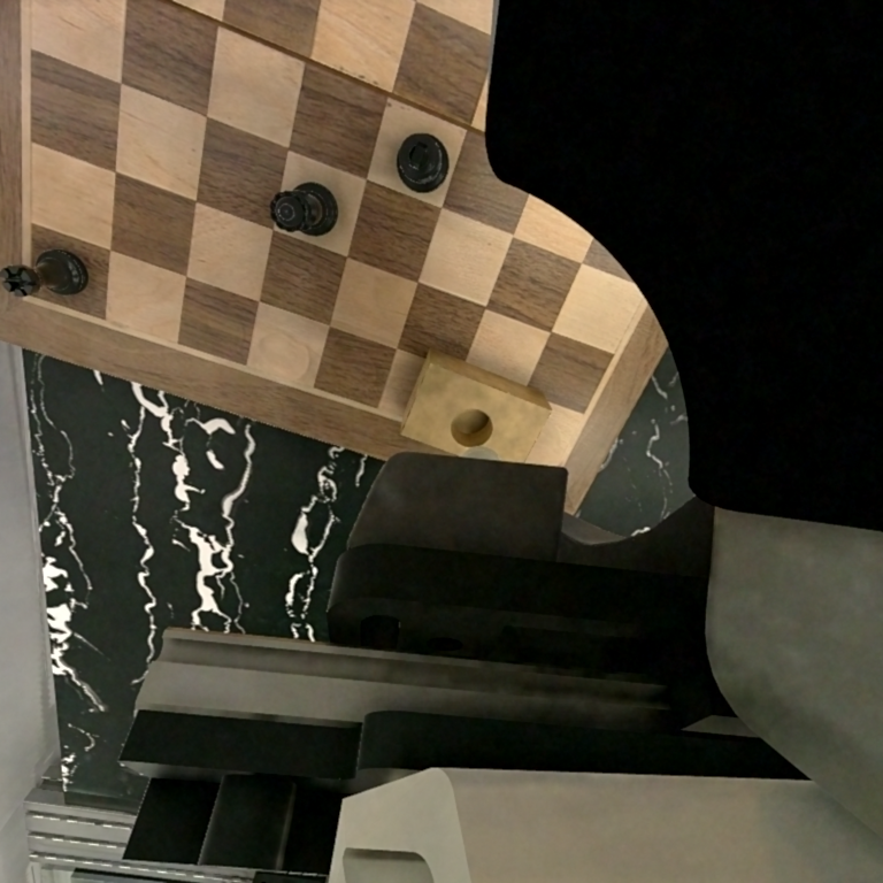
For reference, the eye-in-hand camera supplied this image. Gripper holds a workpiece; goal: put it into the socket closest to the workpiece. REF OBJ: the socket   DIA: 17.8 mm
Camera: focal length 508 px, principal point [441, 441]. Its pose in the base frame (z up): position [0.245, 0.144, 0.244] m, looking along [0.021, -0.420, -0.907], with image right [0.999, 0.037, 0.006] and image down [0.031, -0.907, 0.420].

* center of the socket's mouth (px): [471, 428]
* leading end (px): [479, 467]
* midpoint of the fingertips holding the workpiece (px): [485, 468]
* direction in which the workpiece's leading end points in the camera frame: [-0.01, -0.31, 0.95]
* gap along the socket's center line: 38.2 mm
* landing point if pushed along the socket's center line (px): [472, 424]
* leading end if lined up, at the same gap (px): [478, 471]
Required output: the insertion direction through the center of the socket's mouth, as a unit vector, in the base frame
[0.00, 0.00, -1.00]
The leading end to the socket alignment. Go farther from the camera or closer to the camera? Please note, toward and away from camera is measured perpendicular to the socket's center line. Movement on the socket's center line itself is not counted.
farther
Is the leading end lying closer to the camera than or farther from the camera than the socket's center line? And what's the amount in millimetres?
closer, 1.7 mm
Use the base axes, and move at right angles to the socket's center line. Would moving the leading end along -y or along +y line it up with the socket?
-y
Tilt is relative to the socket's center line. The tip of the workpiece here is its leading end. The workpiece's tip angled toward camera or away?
away
